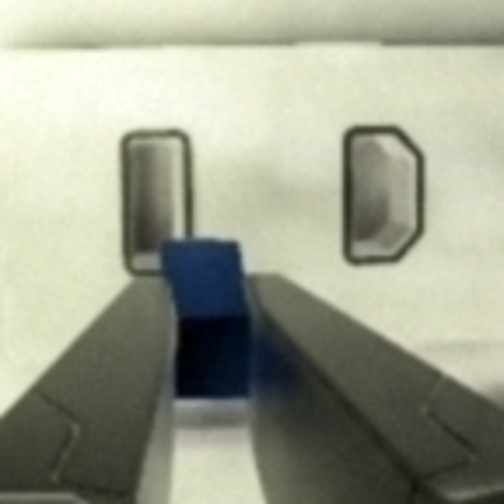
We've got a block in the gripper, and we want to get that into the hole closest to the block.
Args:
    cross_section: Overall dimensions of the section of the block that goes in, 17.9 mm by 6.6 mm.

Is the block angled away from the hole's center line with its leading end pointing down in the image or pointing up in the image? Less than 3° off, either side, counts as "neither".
neither
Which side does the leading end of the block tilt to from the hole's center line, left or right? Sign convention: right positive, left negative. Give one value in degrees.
3
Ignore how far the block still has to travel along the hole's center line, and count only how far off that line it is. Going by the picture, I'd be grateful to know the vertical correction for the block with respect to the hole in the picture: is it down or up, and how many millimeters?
Up, 11.0 mm
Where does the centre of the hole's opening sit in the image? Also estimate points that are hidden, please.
(157, 204)
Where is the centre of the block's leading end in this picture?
(193, 303)
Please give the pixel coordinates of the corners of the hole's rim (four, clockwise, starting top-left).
(131, 142), (179, 141), (182, 264), (134, 266)
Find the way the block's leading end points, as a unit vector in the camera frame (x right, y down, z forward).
[0.02, -0.14, 0.99]
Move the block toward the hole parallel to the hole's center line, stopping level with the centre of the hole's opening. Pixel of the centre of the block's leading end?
(176, 273)
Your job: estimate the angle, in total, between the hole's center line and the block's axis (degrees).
3°
